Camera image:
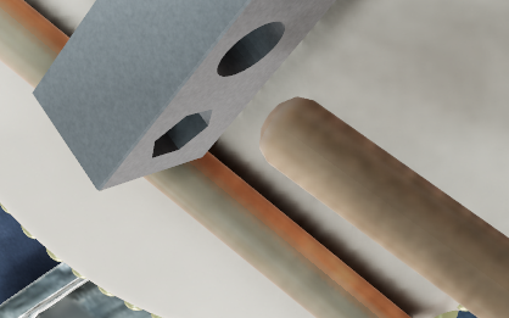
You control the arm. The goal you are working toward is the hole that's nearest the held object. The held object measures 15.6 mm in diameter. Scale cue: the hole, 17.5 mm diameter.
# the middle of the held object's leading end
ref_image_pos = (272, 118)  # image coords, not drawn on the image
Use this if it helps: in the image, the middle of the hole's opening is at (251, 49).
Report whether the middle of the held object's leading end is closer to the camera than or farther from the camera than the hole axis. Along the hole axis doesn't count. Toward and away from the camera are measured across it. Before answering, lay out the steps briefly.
Leading end at (272, 118), hole at (251, 49)
Gap along the axis ≈ 15.7 mm
Pushed straight in, it lands at (229, 61)
Its miss has a component of 4.1 px closer to the camera
Scale that way ≈ 1.65 px/mm
Offset = 4.1 / 1.65 = 2.5 mm
=> Closer
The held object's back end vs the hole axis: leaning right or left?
Right
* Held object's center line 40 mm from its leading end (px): (432, 233)
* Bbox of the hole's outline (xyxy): [216, 21, 285, 76]
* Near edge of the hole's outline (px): (242, 37)
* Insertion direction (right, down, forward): [-0.62, -0.73, 0.29]
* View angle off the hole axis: 70 degrees
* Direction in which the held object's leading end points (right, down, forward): [-0.81, -0.53, 0.23]
